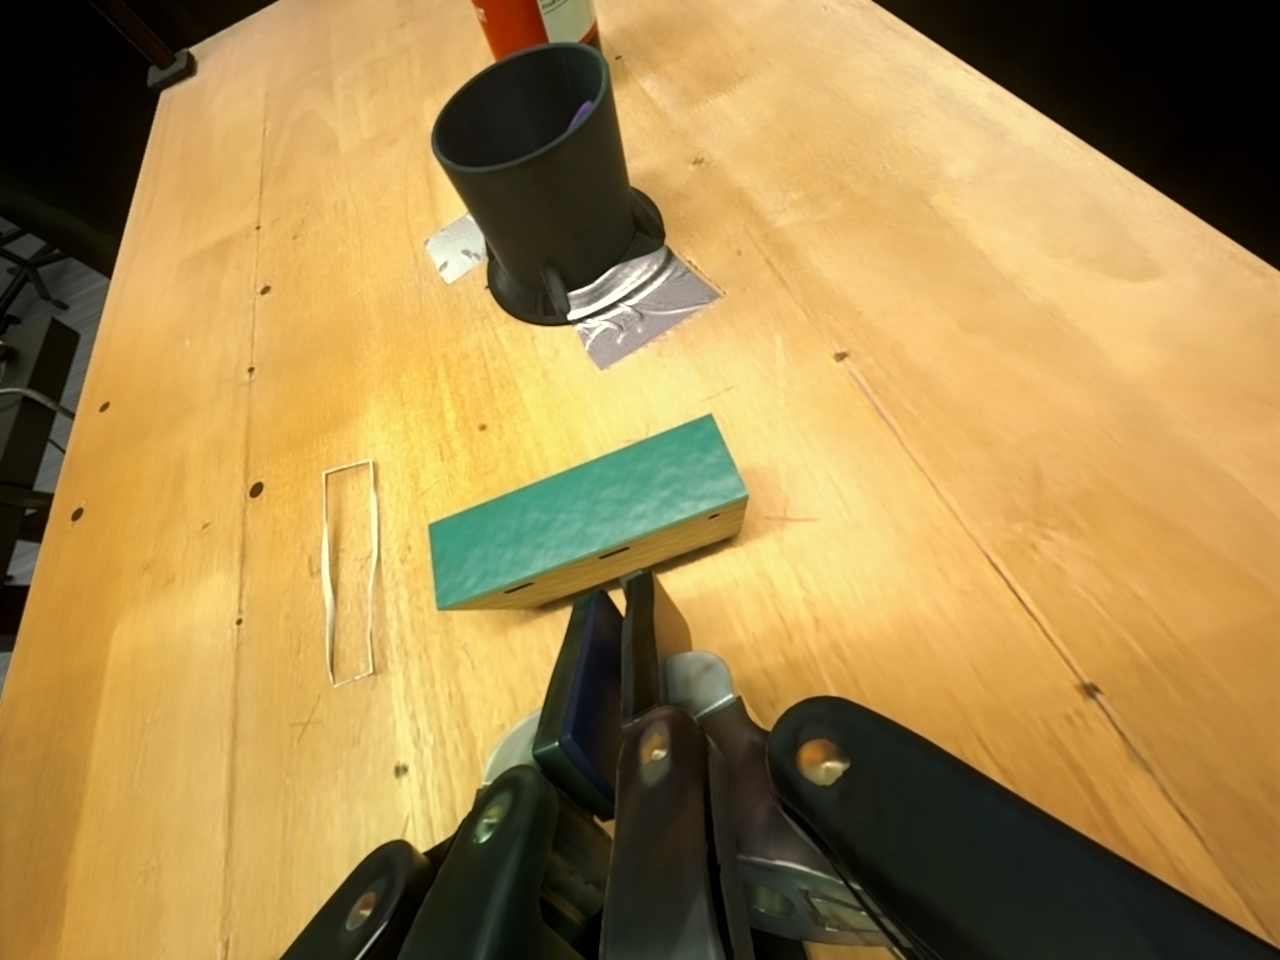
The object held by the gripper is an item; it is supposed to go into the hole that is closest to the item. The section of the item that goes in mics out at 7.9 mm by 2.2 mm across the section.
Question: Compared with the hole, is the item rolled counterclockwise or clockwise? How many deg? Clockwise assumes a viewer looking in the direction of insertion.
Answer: 22° counterclockwise
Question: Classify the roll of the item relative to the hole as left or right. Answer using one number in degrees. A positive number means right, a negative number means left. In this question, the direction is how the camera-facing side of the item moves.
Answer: -22
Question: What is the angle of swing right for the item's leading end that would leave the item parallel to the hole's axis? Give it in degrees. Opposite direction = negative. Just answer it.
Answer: -1
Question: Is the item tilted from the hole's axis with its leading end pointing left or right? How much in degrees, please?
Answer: 1° right
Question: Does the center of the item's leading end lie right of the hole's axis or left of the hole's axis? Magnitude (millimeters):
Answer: 3 mm right
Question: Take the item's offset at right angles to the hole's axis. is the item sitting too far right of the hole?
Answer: yes
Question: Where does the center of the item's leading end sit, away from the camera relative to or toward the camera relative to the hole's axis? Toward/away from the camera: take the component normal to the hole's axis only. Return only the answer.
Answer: Toward
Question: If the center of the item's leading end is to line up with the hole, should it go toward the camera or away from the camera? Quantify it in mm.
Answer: 4 mm away
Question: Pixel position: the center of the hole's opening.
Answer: (614, 553)
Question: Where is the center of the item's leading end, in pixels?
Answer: (630, 571)
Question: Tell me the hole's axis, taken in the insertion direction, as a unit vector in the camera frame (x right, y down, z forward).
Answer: [-0.30, -0.88, 0.37]
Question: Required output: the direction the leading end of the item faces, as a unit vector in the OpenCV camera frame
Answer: [-0.29, -0.87, 0.39]
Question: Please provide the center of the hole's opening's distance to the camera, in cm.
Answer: 10.9 cm
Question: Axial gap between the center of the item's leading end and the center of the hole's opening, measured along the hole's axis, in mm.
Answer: 7 mm
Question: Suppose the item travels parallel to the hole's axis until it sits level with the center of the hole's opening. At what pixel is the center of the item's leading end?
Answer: (623, 547)
